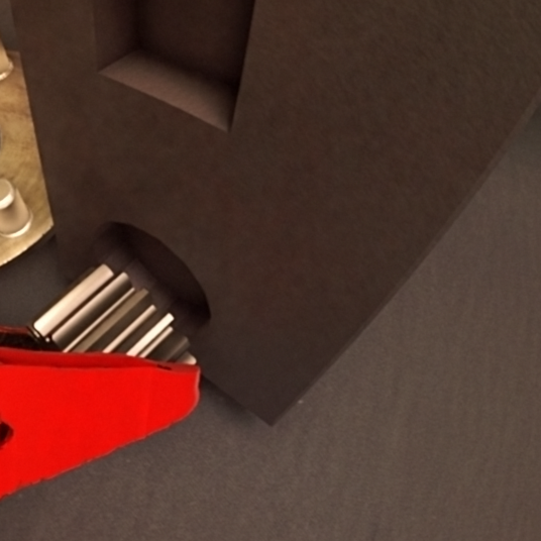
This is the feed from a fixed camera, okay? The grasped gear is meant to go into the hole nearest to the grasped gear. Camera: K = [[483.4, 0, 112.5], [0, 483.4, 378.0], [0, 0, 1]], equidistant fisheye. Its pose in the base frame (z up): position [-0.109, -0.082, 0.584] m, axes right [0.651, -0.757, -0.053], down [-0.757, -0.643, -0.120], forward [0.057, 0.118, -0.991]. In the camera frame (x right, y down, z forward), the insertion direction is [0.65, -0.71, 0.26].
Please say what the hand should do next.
Tilt the grasped gear's rear end 4 degrees to the right and 3 degrees toward the viewer, pivoting on its leading end. Move the grasped gear 6.3 mm to the left and 3.8 mm toward the viewer. Then push it straight in.
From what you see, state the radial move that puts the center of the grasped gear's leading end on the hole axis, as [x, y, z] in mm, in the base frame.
[1.0, 5.5, 4.8]
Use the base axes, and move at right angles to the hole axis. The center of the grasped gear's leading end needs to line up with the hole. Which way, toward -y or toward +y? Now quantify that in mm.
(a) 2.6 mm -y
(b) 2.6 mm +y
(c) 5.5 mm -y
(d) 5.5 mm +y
d
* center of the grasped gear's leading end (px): (141, 322)
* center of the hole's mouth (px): (148, 281)
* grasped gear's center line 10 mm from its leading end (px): (116, 344)
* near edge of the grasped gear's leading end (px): (161, 302)
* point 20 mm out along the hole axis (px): (103, 329)
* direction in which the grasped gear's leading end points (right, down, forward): [0.70, -0.68, 0.21]
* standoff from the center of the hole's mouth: 9.3 mm
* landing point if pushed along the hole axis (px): (160, 300)
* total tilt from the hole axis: 5 degrees
